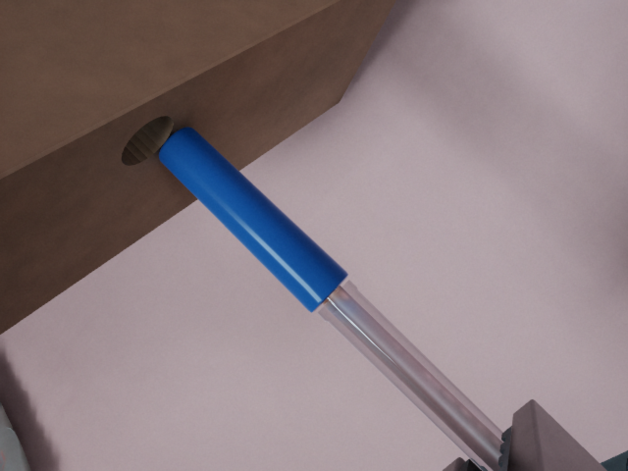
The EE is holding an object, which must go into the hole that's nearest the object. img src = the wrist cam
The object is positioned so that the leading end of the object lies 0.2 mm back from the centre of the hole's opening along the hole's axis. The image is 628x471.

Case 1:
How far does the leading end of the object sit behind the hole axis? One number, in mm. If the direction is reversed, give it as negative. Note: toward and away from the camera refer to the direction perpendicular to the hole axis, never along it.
8.0
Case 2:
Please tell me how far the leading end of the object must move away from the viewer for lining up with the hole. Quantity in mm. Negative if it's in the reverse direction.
-8.0
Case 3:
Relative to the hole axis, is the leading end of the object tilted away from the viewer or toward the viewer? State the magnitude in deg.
1 degree toward
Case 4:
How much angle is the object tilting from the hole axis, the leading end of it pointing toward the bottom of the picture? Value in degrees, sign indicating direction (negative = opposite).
1
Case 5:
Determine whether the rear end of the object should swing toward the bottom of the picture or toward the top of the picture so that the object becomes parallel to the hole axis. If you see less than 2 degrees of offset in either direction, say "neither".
neither
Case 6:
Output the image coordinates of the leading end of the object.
x=174, y=142
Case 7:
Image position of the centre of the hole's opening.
x=148, y=141
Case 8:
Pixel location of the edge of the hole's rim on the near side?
x=137, y=131
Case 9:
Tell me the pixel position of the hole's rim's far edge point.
x=157, y=150
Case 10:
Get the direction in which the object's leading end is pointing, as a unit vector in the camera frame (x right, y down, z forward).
[-0.72, -0.69, 0.10]
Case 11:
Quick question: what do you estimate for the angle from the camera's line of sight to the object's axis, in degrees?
69
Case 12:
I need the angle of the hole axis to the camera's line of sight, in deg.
66
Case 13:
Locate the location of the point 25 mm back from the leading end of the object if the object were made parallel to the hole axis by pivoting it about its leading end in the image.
x=266, y=234
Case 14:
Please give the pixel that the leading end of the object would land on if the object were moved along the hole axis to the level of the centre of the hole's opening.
x=173, y=141
